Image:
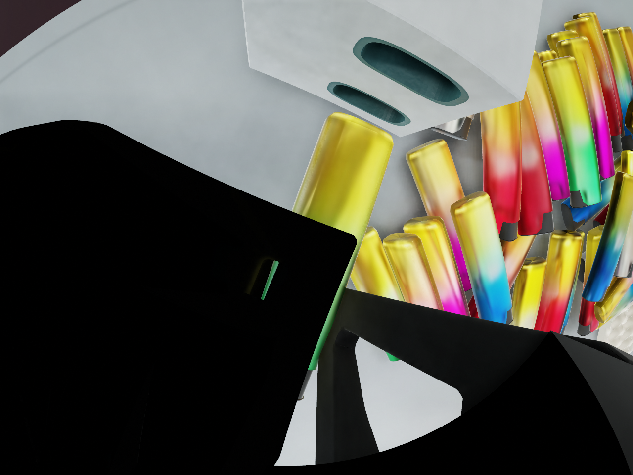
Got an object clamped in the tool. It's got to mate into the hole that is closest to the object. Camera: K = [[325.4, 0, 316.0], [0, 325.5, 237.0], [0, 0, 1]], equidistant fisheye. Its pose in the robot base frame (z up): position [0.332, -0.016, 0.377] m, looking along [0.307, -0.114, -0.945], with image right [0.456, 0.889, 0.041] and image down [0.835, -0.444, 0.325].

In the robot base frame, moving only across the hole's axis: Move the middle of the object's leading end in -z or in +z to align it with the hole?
-z

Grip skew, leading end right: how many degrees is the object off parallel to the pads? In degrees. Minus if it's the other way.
-3

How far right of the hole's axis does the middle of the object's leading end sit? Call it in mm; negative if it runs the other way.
0.6

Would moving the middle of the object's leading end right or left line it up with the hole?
Left

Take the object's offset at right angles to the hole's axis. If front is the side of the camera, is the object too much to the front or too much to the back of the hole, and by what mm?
Too much to the front, 5.9 mm.

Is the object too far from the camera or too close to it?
Too close to the camera, by 5.9 mm.

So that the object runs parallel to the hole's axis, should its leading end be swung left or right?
Right

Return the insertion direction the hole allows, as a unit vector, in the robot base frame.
[-0.61, 0.77, -0.20]

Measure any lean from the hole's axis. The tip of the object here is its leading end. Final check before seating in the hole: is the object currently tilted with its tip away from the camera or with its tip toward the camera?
It is tilted with its tip 7° away from the camera.

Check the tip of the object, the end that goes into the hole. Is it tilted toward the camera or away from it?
Away from it

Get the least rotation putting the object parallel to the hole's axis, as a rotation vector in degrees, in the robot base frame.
[6, 4, -3]

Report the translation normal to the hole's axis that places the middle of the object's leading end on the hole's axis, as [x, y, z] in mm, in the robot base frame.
[1.0, -0.7, -5.8]
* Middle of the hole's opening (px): (368, 104)
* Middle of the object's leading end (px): (361, 125)
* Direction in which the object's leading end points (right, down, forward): [0.33, -0.94, 0.04]
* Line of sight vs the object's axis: 67°
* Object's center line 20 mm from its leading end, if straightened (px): (335, 187)
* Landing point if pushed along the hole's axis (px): (373, 99)
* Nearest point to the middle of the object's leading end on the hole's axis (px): (357, 129)
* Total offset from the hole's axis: 5.9 mm
